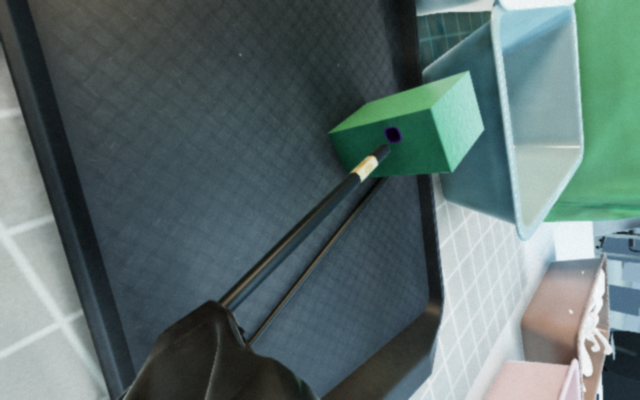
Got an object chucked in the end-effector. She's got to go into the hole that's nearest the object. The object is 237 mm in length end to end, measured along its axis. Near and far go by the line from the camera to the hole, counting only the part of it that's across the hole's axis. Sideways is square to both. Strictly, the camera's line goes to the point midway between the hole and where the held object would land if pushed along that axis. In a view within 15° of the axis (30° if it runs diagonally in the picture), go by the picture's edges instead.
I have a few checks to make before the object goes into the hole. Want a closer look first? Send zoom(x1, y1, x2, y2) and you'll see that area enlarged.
zoom(330, 90, 430, 190)
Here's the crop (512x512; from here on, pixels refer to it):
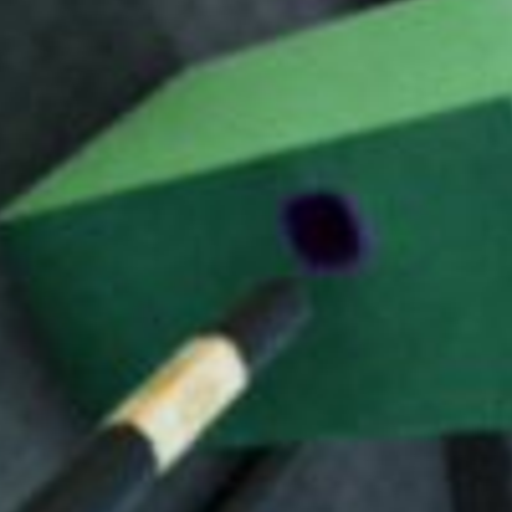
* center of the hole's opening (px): (322, 230)
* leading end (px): (282, 299)
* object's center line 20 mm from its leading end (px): (204, 376)
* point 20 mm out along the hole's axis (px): (241, 307)
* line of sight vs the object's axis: 38°
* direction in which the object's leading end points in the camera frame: [0.59, -0.56, 0.58]
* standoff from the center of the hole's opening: 14 mm
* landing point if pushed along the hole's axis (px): (339, 243)
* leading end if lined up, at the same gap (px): (264, 285)

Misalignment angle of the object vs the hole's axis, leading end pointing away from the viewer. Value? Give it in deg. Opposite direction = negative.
+6

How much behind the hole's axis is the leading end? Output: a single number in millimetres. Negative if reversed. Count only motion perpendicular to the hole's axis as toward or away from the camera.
0

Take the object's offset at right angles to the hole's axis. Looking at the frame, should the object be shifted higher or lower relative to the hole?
Higher

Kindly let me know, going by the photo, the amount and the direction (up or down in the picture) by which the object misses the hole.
Down, 3 mm
